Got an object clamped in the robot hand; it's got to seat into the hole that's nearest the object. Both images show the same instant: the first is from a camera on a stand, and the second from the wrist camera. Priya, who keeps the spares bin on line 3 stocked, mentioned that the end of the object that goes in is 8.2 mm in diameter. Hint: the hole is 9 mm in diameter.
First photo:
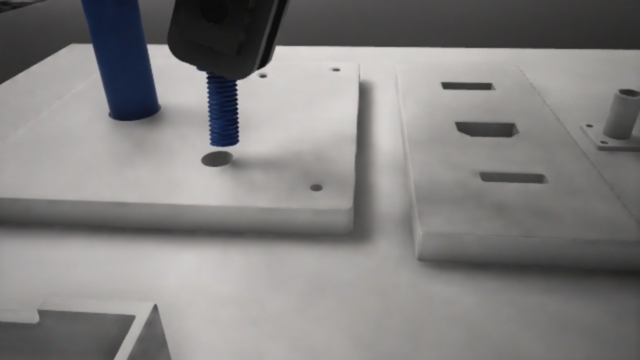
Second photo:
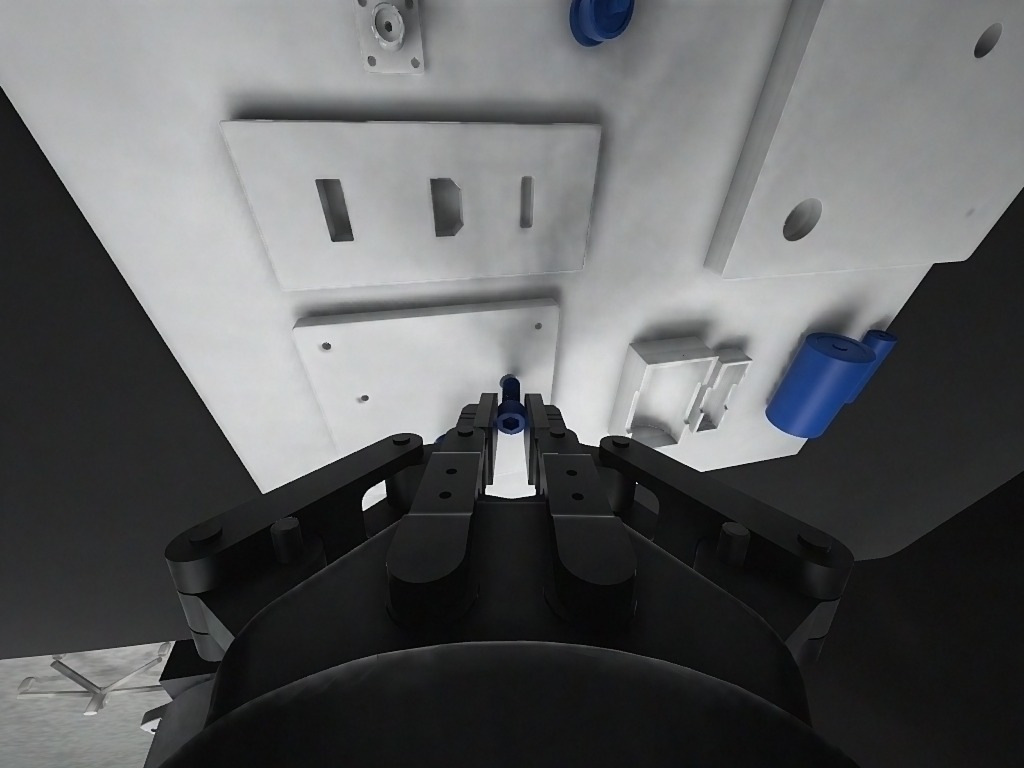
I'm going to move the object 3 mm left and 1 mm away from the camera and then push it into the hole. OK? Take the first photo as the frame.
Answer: Not yet. Swing the object's tail end 5° left and 12° toward the camera, pivoting on its leading end. Then make that move, and push it straight in.

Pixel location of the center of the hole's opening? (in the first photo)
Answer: (217, 158)

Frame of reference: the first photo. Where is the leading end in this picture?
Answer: (224, 143)

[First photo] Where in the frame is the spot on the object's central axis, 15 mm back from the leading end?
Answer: (222, 89)

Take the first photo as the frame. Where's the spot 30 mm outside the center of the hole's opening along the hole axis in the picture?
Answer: (202, 55)

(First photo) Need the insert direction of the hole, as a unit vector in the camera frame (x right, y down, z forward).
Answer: [0.01, 0.85, 0.53]

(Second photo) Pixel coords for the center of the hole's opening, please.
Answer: (508, 381)

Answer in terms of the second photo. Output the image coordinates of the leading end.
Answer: (511, 383)

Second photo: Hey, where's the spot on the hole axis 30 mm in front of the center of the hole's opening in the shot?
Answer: (523, 423)

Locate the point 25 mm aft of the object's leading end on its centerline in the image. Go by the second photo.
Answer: (510, 418)

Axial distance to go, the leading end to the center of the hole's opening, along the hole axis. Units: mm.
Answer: 5 mm

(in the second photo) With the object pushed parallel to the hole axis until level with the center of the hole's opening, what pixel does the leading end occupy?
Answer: (509, 377)

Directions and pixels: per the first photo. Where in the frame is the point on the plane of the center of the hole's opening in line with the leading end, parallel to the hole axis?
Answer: (226, 159)

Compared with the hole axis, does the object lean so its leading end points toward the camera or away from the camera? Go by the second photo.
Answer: away

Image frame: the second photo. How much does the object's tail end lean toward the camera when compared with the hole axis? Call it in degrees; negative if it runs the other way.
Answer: 5

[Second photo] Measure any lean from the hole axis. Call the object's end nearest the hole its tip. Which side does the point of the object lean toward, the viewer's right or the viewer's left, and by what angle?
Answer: The viewer's right, 12°

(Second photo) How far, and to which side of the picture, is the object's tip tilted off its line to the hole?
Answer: 12° to the right
